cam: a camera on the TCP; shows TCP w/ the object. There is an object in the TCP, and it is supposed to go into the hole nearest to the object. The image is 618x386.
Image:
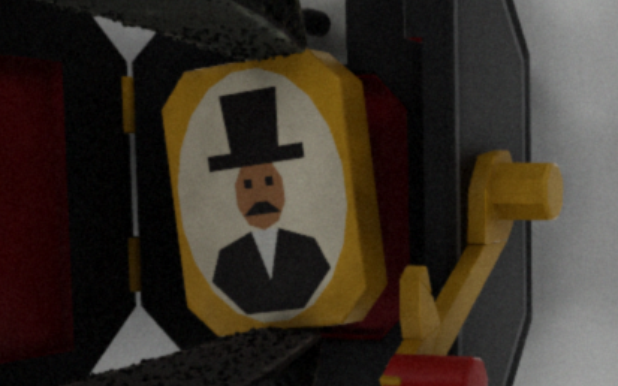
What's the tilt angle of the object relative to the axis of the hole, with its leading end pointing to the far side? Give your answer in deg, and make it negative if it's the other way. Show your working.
If it were straight, the object would be seen about 33° from end-on
It's seen about 37° from end-on
Its tail end leans 37 - 33 = 4° to the far side, so its leading end points to the near side
So: -4
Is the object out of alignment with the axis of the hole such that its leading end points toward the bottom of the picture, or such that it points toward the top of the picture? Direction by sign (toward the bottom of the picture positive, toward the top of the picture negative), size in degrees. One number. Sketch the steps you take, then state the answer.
Leading end at [286, 196]
10 mm back along its center line: [248, 196]
If it were straight, that would be at [252, 197]
The difference has a component of 1.3 px toward the top of the picture
At about 5.79 px/mm, that's 1.3 / 5.79 = 0.2 mm
Its tail end leans asin(0.2 / 10) = 1° that way, so its leading end points toward the bottom of the picture
So: 1
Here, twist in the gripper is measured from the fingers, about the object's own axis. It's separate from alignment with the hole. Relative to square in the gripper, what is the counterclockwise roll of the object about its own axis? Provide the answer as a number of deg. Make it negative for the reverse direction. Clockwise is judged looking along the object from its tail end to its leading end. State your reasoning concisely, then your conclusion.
Across its leading end, its midline runs from [269, 64] to [302, 326]
Square in the fingers, that would run from [281, 63] to [290, 327]
So it's rolled about 6° counterclockwise
So: 6
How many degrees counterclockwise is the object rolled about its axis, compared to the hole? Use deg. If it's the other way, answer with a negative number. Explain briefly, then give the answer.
Across its leading end, its midline runs from [269, 64] to [302, 326]
Matched to the hole, that would run from [284, 63] to [288, 326]
So it's rolled about 8° counterclockwise
So: 8
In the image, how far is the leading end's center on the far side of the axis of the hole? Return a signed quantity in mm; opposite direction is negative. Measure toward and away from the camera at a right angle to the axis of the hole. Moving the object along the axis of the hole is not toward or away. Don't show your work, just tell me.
-0.5
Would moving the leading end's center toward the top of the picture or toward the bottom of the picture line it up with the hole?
down
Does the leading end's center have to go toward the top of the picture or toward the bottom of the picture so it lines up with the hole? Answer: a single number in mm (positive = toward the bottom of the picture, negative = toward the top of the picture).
2.4
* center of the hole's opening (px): [309, 207]
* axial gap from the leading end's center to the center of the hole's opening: 8.2 mm
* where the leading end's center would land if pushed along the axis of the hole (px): [311, 195]
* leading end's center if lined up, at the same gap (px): [284, 209]
